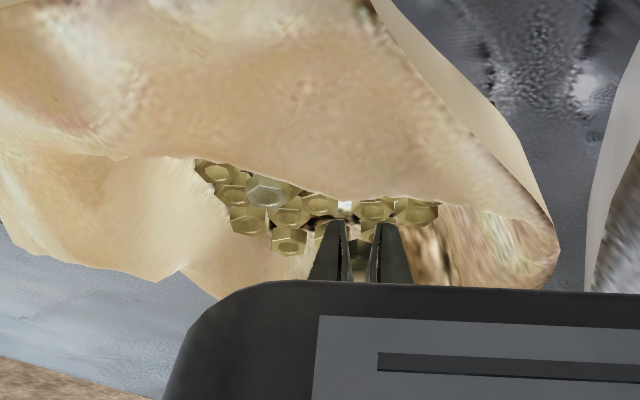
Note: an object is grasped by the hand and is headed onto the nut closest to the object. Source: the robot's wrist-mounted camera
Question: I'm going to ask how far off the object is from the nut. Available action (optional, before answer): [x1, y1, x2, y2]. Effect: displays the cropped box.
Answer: [280, 160, 450, 330]
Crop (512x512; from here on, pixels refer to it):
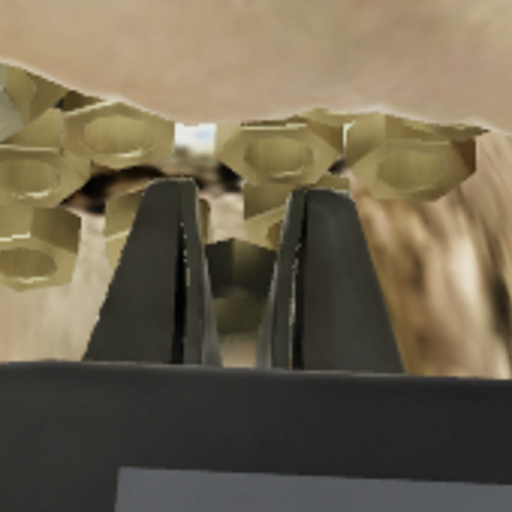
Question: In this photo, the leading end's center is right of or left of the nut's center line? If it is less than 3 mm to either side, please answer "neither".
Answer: Right
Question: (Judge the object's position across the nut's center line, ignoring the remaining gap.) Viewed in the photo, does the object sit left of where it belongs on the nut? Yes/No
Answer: No
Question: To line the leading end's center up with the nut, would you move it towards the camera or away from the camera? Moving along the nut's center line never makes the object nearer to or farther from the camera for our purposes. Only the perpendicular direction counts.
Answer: Towards
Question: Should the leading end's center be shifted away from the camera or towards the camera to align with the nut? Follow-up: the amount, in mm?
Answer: 2.6 mm towards
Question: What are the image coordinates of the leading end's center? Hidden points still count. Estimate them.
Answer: (233, 268)
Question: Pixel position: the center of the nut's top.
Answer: (118, 137)
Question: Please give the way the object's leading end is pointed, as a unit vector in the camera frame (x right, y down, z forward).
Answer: [0.05, -0.83, 0.55]
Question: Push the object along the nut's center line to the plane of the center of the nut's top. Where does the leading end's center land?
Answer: (235, 163)
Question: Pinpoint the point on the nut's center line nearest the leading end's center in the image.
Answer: (111, 244)
